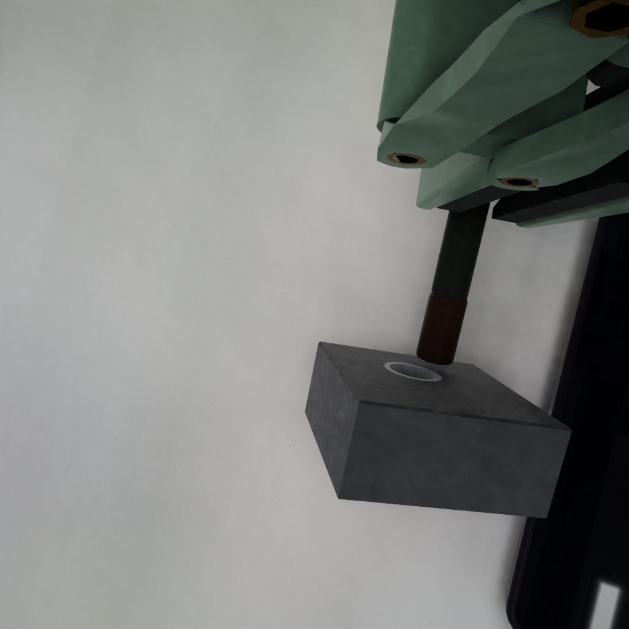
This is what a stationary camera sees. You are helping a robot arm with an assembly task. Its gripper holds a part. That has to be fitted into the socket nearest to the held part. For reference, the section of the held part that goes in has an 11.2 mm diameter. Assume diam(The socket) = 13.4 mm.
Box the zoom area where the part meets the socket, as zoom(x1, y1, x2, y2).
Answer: zoom(380, 230, 540, 390)
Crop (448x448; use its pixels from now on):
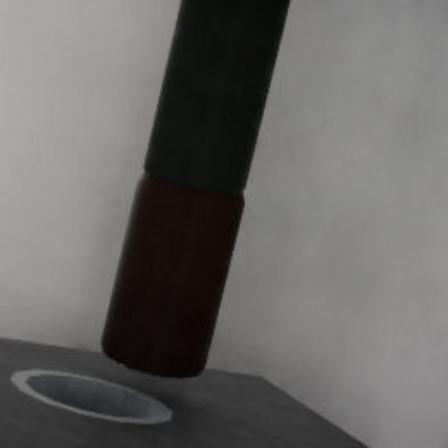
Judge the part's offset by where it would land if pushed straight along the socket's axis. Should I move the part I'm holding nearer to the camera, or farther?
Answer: I should move it nearer.
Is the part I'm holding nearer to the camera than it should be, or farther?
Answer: It's farther than it should be.
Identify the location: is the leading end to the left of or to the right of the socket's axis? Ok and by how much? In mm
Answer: Right, 5.1 mm
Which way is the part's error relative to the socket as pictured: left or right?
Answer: Right
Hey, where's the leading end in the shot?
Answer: (150, 365)
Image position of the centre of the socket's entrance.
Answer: (91, 395)
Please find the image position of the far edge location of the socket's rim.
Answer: (95, 381)
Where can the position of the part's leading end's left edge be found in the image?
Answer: (97, 353)
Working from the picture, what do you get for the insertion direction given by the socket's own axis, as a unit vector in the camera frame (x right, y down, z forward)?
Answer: [-0.19, 0.97, 0.17]
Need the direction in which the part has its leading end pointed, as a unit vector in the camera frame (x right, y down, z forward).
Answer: [-0.18, 0.96, 0.19]
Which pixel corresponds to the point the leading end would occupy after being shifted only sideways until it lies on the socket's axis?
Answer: (96, 370)
